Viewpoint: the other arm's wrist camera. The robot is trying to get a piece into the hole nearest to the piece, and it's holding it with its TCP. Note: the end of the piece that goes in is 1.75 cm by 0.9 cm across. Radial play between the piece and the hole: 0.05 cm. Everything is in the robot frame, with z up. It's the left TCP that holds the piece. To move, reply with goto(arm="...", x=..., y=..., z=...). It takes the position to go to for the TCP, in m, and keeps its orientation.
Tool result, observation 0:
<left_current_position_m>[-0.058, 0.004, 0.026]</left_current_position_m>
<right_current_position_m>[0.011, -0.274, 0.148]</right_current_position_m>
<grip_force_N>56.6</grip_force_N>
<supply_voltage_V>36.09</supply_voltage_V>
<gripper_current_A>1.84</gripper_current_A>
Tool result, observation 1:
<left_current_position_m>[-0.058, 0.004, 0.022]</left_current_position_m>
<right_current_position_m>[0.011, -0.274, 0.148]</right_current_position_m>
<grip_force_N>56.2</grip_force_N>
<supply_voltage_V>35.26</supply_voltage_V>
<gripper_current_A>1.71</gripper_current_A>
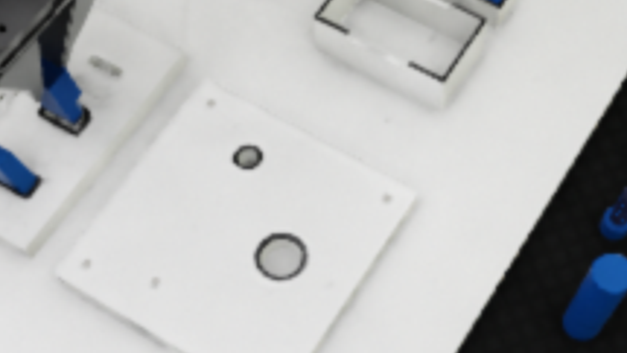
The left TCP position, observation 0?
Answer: [-0.058, 0.004, 0.026]

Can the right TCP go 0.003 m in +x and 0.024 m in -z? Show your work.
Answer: Now at [0.011, -0.274, 0.148]
Move by [0.003, 0.000, -0.024]
x: 0.011 + 0.003 = 0.014
y: -0.274 + 0.000 = -0.274
z: 0.148 - 0.024 = 0.124
=> goto(arm="right", x=0.014, y=-0.274, z=0.124)
